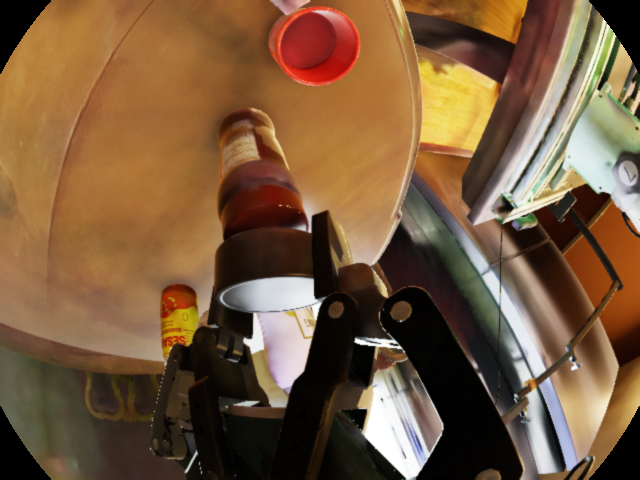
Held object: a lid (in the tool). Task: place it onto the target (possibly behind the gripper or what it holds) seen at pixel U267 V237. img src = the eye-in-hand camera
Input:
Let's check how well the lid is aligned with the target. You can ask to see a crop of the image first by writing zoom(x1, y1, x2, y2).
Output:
zoom(220, 180, 380, 340)
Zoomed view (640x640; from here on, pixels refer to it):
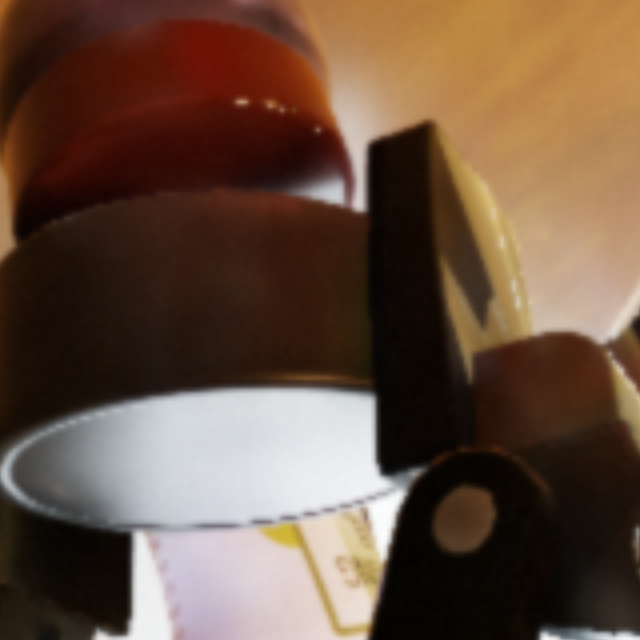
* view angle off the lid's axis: 64°
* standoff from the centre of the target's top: 12.0 mm
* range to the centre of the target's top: 11.6 cm
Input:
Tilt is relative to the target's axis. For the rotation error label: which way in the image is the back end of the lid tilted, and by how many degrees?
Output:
Left, 9°
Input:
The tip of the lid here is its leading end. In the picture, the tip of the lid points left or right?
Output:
right
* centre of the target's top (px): [191, 228]
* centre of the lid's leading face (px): [211, 309]
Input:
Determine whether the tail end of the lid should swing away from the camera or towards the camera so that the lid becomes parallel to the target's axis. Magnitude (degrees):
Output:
7° towards
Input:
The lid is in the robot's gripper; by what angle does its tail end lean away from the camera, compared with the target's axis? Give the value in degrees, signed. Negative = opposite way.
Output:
+7
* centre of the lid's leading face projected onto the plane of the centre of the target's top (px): [190, 225]
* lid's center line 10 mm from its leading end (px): [217, 395]
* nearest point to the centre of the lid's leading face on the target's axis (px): [212, 311]
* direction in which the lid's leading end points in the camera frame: [-0.15, -0.86, 0.48]
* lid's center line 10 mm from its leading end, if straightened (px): [231, 387]
